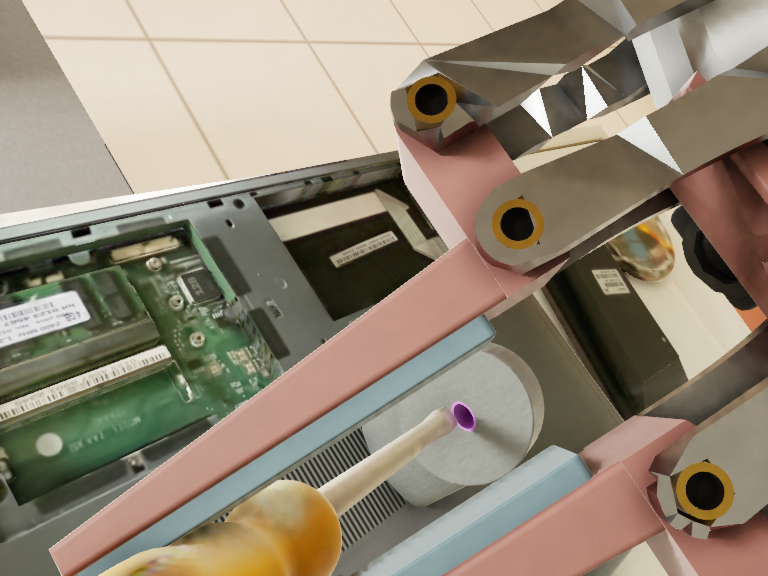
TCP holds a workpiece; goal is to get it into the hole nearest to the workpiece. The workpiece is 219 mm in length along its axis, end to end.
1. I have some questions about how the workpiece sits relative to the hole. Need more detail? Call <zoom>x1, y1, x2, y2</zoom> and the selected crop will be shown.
<zoom>420, 360, 520, 460</zoom>
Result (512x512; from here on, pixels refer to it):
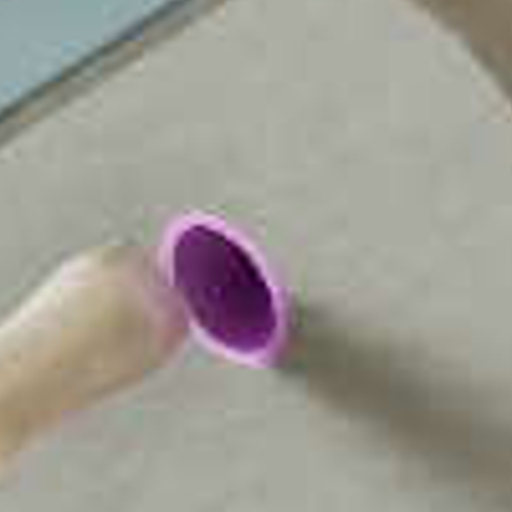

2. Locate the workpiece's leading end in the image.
(160, 283)

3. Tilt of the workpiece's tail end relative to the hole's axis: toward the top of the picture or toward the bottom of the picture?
Up

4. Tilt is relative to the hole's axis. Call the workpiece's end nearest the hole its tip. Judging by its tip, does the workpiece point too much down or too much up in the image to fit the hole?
down

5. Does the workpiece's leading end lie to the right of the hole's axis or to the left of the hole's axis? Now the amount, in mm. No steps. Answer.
3 mm left

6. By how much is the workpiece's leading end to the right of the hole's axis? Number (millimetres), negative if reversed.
-3

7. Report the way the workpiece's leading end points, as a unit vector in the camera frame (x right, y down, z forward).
[0.29, 0.02, 0.96]

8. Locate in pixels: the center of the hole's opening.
(222, 289)

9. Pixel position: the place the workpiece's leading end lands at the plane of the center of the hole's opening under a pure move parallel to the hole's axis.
(176, 272)

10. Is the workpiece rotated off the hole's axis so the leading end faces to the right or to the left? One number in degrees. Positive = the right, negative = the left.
-4

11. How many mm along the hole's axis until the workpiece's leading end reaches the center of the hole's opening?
4 mm

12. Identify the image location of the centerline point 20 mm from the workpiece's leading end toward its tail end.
(95, 334)
